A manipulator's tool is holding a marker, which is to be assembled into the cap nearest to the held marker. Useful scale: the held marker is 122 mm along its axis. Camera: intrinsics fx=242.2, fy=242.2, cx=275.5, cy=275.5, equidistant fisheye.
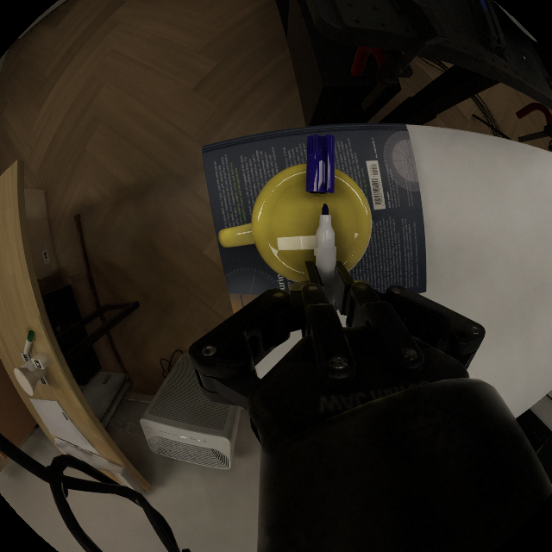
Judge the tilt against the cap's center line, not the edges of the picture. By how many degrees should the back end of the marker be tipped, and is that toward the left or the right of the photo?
3°, toward the left.
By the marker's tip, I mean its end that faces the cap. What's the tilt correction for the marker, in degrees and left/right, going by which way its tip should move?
3° right
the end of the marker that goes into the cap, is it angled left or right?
left
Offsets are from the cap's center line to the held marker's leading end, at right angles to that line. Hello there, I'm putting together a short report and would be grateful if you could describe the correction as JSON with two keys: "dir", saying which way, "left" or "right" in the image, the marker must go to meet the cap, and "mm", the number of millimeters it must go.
{"dir": "left", "mm": 5}
